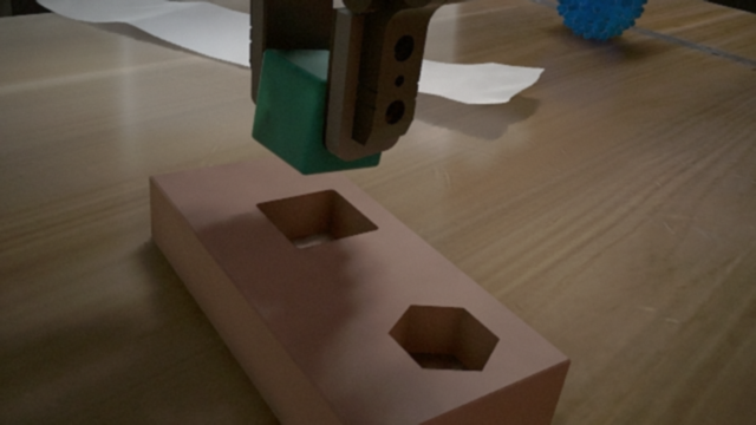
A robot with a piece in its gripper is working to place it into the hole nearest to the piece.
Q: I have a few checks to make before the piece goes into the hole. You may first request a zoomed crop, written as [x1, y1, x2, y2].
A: [200, 60, 450, 310]
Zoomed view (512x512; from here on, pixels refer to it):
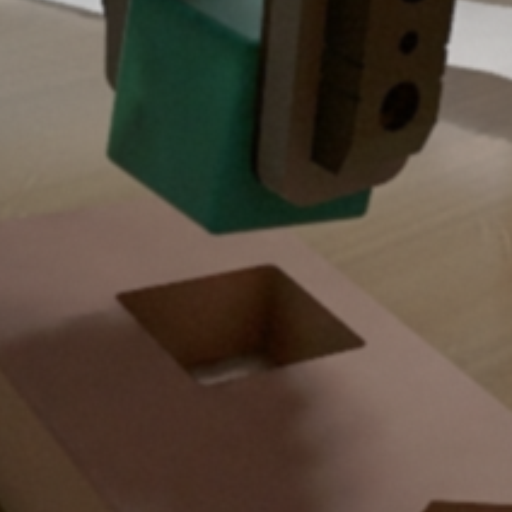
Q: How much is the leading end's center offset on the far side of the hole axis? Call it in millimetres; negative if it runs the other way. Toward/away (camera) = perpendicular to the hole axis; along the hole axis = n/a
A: -4
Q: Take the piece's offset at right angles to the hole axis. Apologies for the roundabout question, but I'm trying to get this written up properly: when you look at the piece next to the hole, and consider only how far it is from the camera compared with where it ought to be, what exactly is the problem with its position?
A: It's too close to the camera
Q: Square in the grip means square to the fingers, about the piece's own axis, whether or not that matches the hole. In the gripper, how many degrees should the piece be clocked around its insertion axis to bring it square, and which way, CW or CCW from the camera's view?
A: 2° CCW
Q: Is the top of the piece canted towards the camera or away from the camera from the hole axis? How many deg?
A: 4° away
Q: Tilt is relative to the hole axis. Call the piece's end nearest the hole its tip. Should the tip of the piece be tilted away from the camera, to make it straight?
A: Yes
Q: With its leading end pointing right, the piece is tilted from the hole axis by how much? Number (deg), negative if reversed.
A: -6
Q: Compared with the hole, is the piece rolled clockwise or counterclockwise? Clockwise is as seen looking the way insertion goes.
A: counterclockwise
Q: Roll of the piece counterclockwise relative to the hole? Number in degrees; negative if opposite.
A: 6
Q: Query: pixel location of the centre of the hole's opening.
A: (239, 319)
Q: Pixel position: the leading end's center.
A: (235, 190)
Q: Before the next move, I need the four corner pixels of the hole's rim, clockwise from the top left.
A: (111, 294), (273, 262), (370, 345), (199, 386)
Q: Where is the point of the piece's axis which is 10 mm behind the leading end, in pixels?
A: (248, 121)
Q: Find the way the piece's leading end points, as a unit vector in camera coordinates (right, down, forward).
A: [-0.21, 0.88, 0.42]
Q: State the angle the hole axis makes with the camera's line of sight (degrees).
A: 60
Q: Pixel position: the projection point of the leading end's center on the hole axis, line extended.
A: (252, 178)
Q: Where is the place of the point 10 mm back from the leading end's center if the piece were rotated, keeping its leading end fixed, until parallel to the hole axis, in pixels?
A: (241, 122)
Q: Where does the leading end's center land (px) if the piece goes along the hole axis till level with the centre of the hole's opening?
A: (223, 333)
